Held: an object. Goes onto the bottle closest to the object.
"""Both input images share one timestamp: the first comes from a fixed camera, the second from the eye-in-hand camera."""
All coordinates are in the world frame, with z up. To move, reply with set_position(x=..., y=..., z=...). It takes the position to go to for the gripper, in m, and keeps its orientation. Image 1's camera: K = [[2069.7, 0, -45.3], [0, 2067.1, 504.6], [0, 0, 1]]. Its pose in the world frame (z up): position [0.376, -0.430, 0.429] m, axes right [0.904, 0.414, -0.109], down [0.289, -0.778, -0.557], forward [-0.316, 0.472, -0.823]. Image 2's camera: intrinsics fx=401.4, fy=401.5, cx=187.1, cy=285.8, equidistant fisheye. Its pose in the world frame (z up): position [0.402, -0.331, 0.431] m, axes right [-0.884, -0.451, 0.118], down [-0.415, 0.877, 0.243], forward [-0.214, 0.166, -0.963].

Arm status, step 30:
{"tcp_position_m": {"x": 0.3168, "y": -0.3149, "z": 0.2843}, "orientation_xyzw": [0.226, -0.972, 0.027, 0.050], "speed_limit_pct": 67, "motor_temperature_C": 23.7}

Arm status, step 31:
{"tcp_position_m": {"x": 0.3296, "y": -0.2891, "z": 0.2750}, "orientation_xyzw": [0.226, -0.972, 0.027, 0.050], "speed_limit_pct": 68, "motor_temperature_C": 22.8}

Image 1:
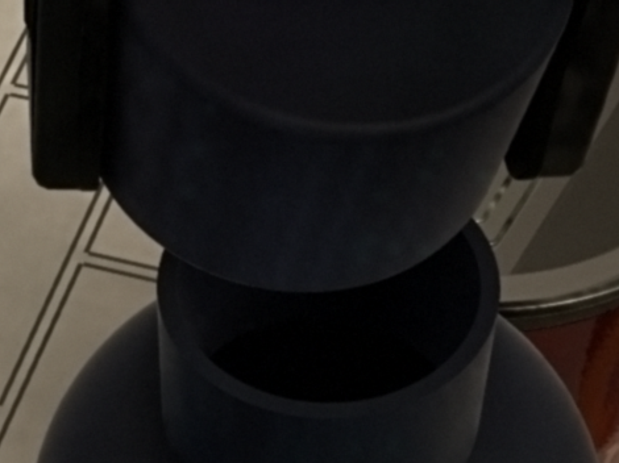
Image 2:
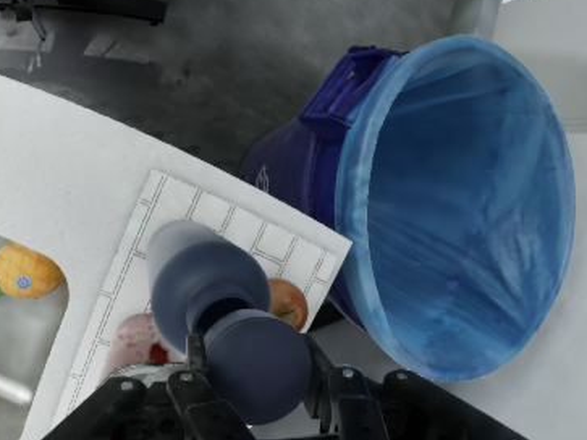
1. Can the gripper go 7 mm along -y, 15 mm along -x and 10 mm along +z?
set_position(x=0.3146, y=-0.2961, z=0.2850)
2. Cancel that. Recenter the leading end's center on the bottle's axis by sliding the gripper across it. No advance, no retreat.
set_position(x=0.3353, y=-0.2919, z=0.2750)
